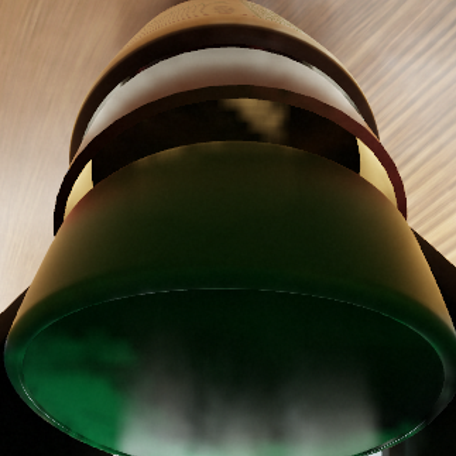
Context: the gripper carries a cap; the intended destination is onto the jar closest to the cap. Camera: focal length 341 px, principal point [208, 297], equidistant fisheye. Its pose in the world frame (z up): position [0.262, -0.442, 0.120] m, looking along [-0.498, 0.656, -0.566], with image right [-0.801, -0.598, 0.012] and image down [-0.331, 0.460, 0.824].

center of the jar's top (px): [233, 260]
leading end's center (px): [234, 322]
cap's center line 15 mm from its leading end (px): [232, 399]
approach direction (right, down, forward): [-0.01, -0.82, 0.57]
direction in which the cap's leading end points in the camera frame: [0.07, -0.75, 0.65]
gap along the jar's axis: 5.7 mm
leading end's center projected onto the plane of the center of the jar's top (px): [233, 295]
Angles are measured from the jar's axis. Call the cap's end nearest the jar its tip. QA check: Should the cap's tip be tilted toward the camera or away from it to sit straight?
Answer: The tip should be tilted 6.9° toward the camera.
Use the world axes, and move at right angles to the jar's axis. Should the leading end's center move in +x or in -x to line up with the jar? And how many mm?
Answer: 6.5 mm +x
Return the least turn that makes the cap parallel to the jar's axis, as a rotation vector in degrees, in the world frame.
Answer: [-2, -8, 0]
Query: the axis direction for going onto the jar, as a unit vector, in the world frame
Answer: [0.00, 0.00, -1.00]
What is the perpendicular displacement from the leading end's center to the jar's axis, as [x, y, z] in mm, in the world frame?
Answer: [6.5, -7.8, 0.0]
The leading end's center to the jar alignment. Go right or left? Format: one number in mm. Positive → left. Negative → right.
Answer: -0.5
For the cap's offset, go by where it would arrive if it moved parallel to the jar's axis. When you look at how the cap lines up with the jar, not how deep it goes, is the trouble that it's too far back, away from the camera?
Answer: Yes
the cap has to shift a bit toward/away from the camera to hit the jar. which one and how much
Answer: toward, 10.1 mm
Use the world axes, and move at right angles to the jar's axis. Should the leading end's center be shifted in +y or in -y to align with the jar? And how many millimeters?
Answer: 7.8 mm -y
